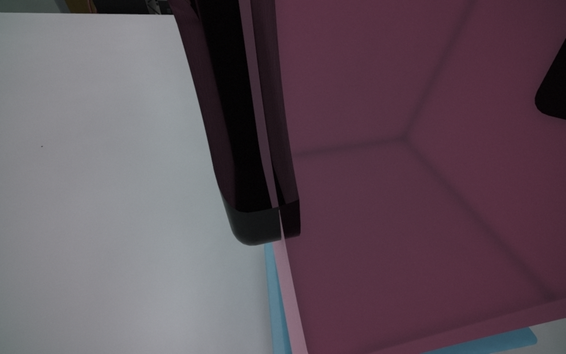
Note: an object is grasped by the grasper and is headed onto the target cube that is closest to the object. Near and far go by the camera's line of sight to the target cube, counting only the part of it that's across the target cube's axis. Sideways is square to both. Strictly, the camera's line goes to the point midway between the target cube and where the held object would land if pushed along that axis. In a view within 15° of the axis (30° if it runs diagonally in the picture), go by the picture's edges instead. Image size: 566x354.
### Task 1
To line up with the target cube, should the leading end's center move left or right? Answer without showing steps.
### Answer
Right
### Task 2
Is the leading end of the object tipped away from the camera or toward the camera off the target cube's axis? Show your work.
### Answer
If it were straight, the object would be seen about 42° from end-on
It's seen about 37° from end-on
Its top leans 42 - 37 = 5° toward the camera, so its leading end points away from the camera
Answer: Away
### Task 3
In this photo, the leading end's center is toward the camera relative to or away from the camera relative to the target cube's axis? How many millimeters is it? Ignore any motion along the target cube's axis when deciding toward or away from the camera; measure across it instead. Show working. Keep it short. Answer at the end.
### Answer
Leading end at [369, 213], target cube at [370, 237]
Gap along the axis ≈ 5.7 mm
Pushed straight on, it lands at [362, 223]
Its miss has a component of 7.2 px away from the camera
Scale that way ≈ 2.49 px/mm
Offset = 7.2 / 2.49 = 2.9 mm
Answer: Away, 2.9 mm
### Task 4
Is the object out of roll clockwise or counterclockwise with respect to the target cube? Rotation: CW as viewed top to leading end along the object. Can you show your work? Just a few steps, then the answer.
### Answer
Across its leading end, its midline runs from [333, 148] to [435, 334]
Matched to the target cube, that would run from [338, 148] to [427, 336]
So it's rolled about 4° counterclockwise
Answer: Counterclockwise
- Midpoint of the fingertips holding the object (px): [449, 178]
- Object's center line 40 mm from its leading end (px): [437, 82]
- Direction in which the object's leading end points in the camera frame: [0.02, 0.67, 0.75]
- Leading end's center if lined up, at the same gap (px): [377, 227]
